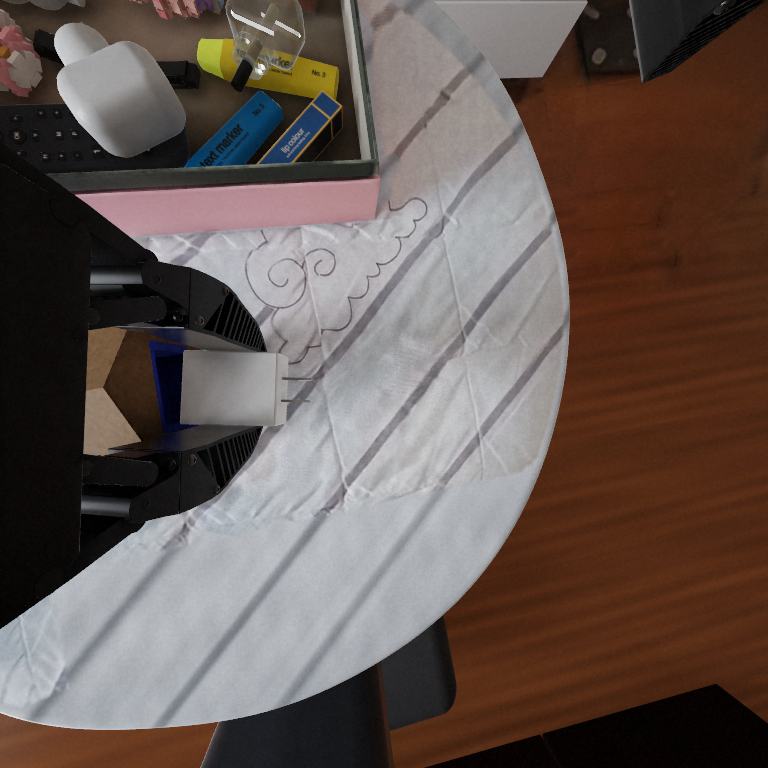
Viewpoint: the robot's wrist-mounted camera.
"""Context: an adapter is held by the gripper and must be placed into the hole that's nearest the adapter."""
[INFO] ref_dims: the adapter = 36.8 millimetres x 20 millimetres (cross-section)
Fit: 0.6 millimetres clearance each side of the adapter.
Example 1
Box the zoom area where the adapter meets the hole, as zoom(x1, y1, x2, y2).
zoom(140, 280, 360, 500)
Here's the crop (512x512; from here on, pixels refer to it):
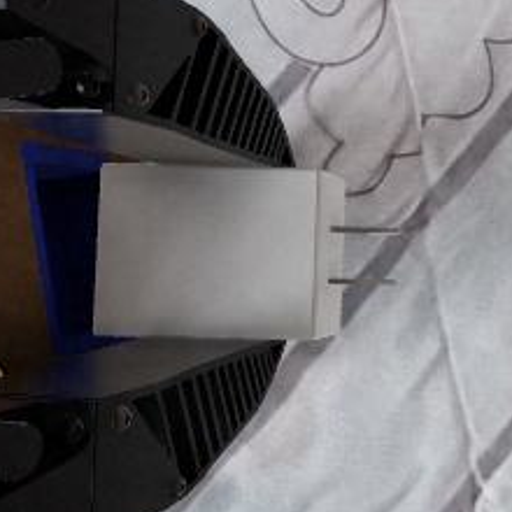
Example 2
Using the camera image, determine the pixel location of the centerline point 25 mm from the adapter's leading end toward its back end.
(233, 252)
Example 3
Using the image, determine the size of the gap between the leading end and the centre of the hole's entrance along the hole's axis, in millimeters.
9
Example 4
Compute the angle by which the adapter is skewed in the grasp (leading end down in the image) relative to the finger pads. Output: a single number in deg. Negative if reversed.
1
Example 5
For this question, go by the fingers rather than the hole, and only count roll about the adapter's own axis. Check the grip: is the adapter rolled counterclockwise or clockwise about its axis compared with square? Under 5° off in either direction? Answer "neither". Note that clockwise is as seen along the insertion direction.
neither
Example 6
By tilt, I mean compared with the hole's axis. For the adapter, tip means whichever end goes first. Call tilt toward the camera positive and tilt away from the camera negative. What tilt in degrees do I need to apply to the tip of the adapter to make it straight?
-6°
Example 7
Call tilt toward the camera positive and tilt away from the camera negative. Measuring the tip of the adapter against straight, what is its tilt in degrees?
+6°
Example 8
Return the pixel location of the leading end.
(120, 250)
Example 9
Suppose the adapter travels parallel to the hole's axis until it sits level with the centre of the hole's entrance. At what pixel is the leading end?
(85, 256)
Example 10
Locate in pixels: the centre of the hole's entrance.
(82, 248)
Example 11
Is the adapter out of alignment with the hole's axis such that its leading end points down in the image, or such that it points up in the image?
up
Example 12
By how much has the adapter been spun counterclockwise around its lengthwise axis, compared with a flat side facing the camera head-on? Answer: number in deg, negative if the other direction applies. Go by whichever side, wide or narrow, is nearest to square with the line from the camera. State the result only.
-1
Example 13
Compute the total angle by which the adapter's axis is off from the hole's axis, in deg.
13
